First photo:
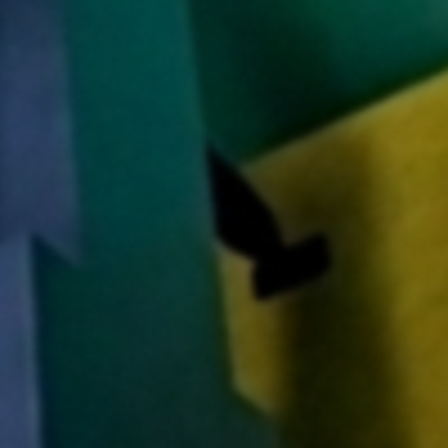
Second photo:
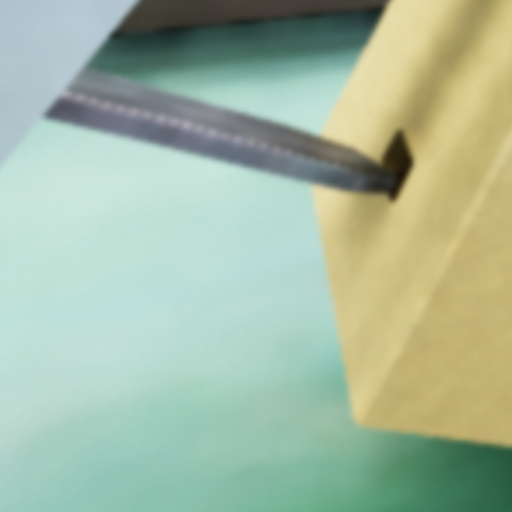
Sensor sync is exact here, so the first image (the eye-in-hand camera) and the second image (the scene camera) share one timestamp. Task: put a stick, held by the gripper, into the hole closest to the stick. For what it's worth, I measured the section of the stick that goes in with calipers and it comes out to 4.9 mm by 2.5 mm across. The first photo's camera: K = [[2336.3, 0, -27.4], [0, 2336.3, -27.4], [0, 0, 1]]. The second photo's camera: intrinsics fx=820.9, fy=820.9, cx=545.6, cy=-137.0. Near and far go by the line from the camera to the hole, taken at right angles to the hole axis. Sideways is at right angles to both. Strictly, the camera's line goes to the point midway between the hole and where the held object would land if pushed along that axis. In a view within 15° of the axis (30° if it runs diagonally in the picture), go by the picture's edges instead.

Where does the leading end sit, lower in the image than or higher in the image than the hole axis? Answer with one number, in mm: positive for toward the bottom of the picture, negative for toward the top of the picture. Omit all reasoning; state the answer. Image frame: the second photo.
1.5

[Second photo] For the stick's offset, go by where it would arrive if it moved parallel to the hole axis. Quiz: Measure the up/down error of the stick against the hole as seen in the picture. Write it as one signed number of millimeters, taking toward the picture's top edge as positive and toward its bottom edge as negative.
-1.5 mm

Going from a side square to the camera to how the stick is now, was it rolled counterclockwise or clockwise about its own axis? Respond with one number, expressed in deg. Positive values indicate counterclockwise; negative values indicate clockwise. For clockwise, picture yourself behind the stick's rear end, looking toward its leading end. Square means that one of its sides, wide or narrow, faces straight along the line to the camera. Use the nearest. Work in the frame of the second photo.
-29

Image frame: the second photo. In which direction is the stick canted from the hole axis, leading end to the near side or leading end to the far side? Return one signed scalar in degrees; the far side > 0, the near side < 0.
0

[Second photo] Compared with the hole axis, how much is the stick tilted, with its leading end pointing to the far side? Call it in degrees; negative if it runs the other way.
0
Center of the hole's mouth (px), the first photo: [290, 267]
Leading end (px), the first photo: [277, 261]
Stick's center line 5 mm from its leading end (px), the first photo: [243, 222]
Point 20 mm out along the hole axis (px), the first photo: [151, 108]
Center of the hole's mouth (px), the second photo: [396, 164]
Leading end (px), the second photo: [391, 182]
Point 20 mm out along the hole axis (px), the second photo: [177, 100]
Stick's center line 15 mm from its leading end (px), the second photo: [229, 138]
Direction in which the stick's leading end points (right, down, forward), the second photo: [0.80, 0.41, 0.43]
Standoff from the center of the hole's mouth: 0.0 mm
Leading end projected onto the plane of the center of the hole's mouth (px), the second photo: [392, 182]
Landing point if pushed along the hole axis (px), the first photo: [277, 261]

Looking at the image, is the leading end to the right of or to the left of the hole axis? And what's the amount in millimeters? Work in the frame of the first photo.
0.4 mm left

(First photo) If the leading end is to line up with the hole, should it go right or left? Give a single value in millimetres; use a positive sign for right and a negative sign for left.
0.4

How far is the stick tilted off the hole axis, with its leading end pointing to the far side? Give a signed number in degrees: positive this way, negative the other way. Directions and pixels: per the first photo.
-1
